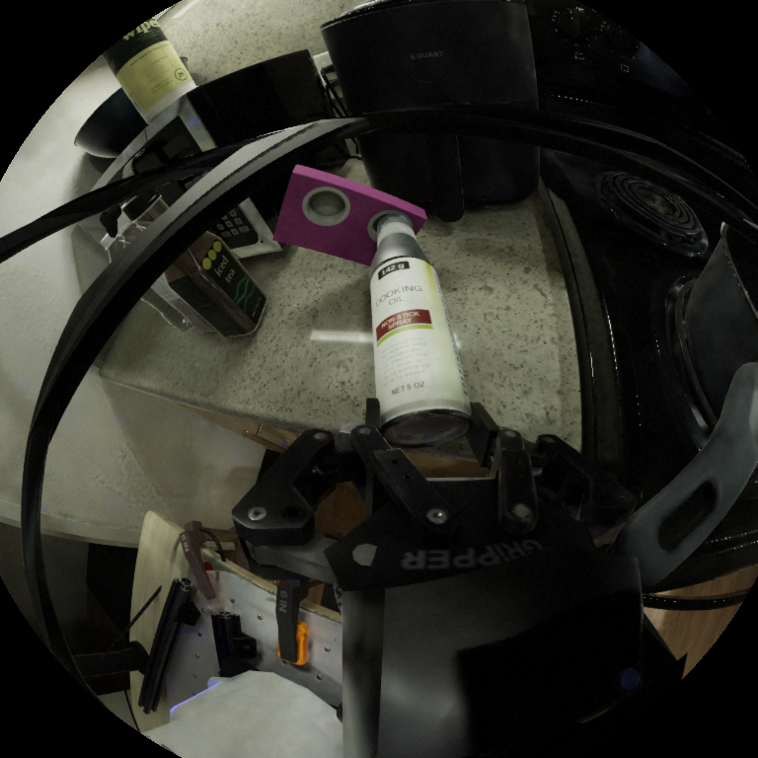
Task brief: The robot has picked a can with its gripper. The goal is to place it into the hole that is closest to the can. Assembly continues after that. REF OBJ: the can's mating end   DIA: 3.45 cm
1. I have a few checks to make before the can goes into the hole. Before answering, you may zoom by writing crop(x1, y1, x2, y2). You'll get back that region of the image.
crop(320, 180, 450, 310)
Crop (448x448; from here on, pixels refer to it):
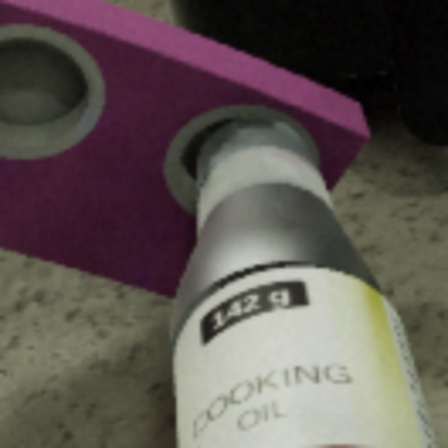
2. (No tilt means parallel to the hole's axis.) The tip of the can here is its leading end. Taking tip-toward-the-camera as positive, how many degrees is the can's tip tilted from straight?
-4 degrees
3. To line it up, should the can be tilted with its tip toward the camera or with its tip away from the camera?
Tilt it 4° with its tip toward the camera.
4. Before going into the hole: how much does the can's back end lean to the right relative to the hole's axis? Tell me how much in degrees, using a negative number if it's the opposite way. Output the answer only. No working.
1
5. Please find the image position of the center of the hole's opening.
(242, 168)
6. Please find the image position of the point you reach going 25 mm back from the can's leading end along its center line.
(262, 208)
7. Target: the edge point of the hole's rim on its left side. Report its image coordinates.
(179, 176)
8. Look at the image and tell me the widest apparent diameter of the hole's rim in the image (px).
126 px
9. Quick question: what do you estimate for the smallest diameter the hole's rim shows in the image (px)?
99 px
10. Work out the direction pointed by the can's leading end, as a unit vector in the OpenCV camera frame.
[-0.05, -0.86, 0.51]
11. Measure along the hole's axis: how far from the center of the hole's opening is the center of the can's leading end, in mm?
1.2 mm
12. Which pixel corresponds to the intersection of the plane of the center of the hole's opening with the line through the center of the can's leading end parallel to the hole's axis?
(253, 162)
